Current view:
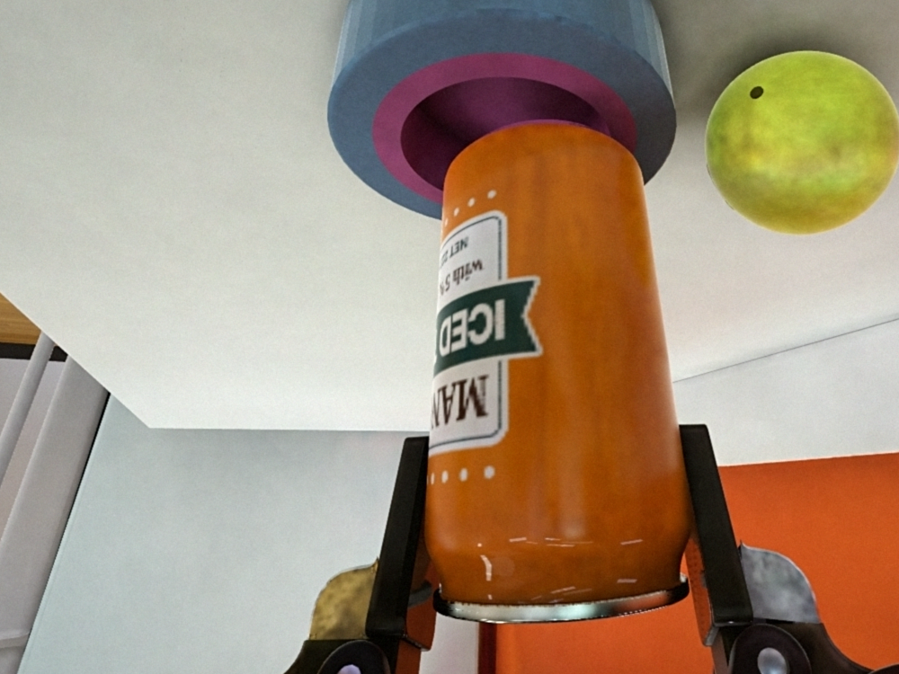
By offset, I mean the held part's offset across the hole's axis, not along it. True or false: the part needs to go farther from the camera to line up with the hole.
False
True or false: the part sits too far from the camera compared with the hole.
True
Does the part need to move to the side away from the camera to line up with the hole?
No
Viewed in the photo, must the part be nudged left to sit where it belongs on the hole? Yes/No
Yes
